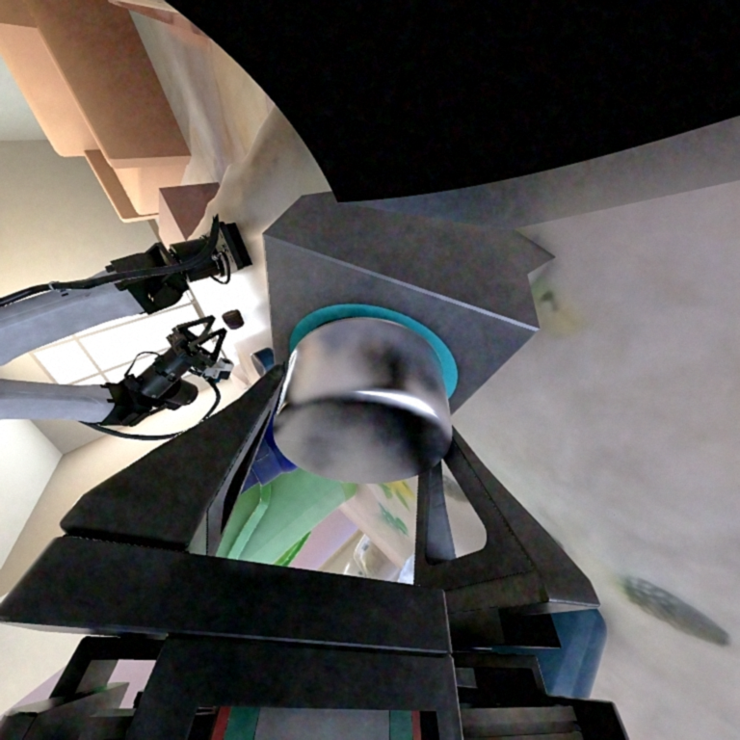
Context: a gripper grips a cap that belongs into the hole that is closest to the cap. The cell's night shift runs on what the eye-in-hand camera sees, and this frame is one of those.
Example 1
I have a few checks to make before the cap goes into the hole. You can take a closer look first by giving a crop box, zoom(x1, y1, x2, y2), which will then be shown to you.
zoom(200, 210, 490, 500)
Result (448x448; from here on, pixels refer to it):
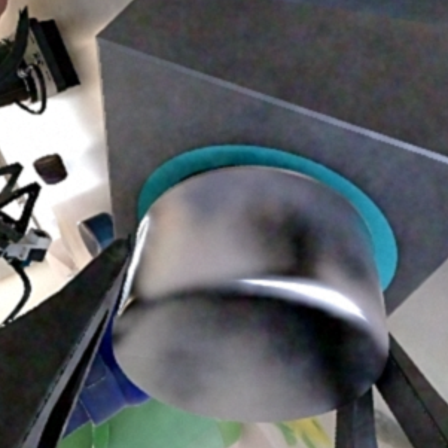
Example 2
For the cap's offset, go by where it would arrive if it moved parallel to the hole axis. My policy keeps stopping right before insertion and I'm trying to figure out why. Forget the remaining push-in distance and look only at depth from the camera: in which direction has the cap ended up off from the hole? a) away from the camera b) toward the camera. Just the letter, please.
b
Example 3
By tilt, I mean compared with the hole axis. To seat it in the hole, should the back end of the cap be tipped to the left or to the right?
left
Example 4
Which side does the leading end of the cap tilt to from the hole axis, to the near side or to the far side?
far side
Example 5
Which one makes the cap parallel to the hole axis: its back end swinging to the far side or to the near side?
far side
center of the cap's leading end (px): (255, 259)
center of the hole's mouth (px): (261, 252)
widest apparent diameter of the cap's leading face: 233 px
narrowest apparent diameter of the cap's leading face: 163 px
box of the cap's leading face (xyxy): [140, 162, 372, 326]
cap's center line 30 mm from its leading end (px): (250, 345)
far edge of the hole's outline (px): (245, 305)
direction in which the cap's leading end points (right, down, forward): [0.03, -0.70, 0.71]
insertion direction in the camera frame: [0.23, -0.76, 0.61]
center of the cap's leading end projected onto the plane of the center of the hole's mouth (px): (262, 236)
